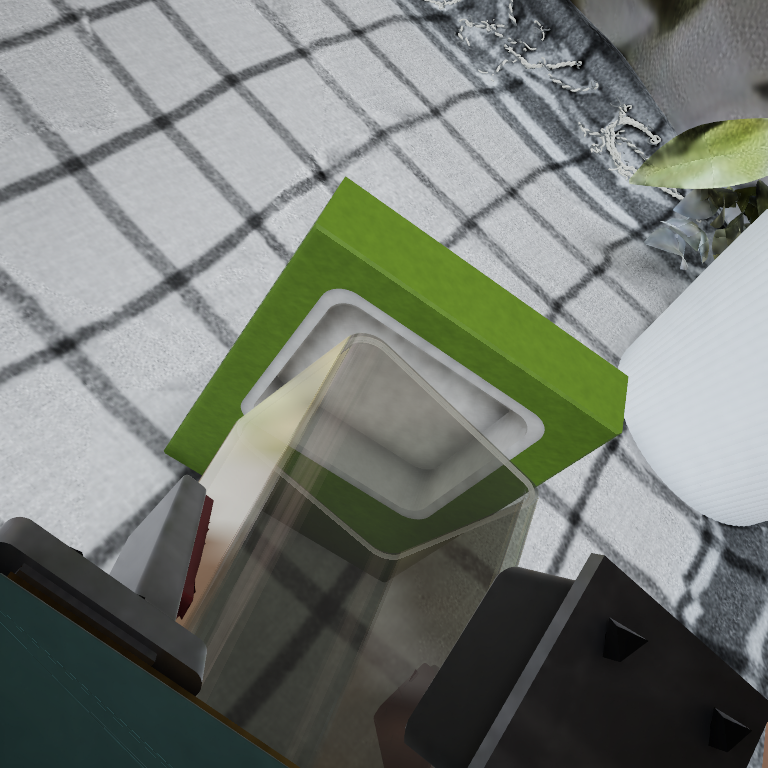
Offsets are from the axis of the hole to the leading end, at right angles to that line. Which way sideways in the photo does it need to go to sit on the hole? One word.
left
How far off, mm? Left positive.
-3.1 mm
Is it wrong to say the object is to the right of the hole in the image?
No
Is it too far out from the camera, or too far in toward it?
Too far in toward the camera, 10.6 mm.
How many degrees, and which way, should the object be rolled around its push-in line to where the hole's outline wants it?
9.5° counterclockwise.
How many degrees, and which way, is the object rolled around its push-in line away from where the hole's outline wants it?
9.5° clockwise.
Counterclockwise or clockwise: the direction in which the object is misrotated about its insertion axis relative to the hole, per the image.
clockwise
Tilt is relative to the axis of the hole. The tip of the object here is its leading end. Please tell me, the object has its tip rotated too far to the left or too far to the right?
Too far to the right.
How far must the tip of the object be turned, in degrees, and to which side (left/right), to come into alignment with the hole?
2.9 degrees, left
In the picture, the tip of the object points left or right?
right
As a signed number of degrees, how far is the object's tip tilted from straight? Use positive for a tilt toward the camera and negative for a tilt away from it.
-2.7°
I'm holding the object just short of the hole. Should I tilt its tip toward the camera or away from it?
Toward the camera.
